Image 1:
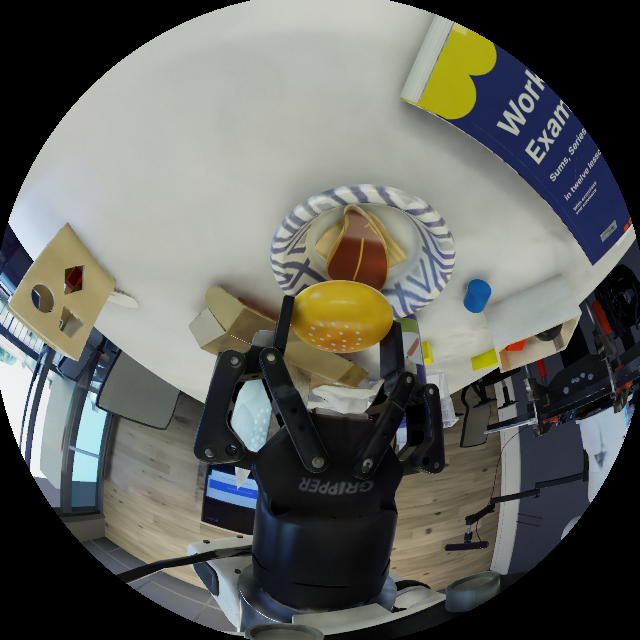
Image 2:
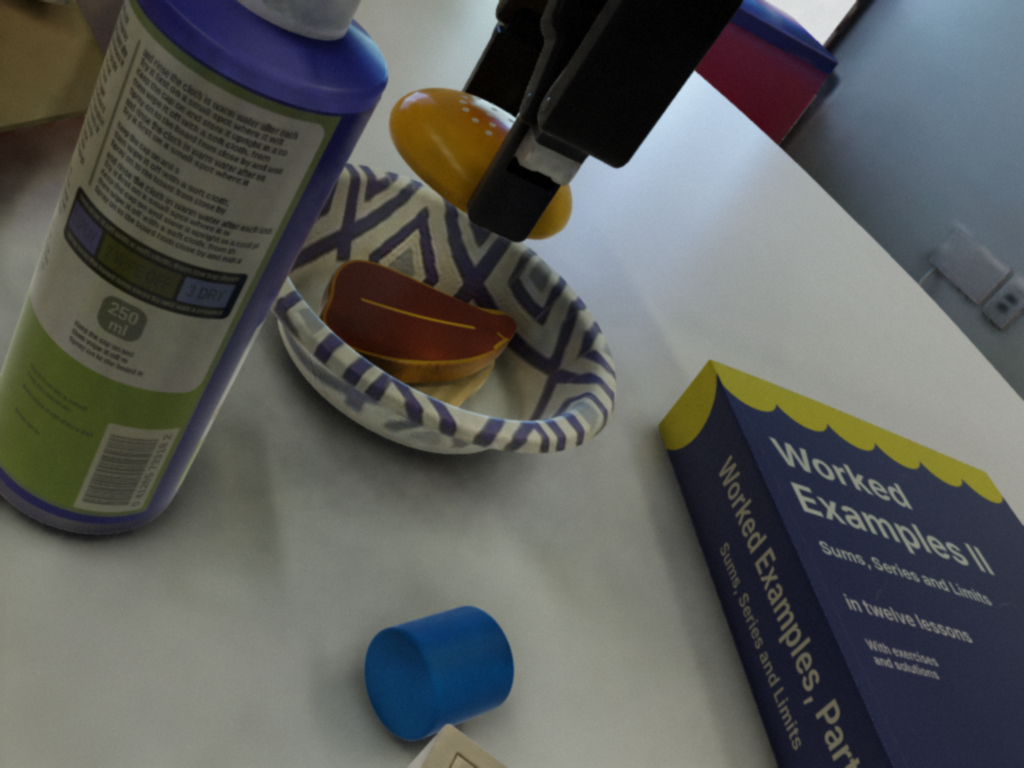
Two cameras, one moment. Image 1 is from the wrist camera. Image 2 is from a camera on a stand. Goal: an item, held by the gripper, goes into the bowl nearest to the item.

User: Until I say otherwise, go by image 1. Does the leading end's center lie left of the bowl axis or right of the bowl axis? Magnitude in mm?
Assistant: Left, 17.2 mm
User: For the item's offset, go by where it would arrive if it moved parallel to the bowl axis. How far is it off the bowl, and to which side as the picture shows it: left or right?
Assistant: 17.2 mm to the left
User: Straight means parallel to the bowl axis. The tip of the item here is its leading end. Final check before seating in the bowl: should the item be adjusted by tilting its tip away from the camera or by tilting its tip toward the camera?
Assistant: It should be adjusted by tilting its tip 2° toward the camera.
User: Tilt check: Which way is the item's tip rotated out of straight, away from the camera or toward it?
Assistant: The tip is rotated 2° away from the camera.
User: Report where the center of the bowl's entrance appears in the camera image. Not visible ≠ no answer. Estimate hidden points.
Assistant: (363, 275)
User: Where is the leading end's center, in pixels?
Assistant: (341, 314)
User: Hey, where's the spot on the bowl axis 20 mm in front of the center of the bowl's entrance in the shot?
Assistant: (364, 295)
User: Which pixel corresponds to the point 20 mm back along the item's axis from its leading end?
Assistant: (340, 339)
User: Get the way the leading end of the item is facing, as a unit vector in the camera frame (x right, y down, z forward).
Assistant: [0.08, -0.82, 0.57]
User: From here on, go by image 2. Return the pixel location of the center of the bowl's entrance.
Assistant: (445, 287)
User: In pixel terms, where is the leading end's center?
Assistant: (475, 176)
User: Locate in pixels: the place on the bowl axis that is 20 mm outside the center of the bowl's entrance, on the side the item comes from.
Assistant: (471, 244)
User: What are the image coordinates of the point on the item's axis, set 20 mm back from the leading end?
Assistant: (505, 129)
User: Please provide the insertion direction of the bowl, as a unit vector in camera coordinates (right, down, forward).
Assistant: [-0.50, 0.70, 0.52]
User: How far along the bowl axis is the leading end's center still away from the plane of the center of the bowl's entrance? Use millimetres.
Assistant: 37.0 mm
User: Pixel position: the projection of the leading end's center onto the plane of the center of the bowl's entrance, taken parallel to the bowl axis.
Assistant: (427, 256)
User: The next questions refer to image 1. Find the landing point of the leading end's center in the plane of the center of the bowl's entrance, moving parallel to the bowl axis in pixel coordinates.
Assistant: (342, 275)
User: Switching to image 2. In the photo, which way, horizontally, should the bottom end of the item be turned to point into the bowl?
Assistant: Right
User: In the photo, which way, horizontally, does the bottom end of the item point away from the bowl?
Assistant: Left
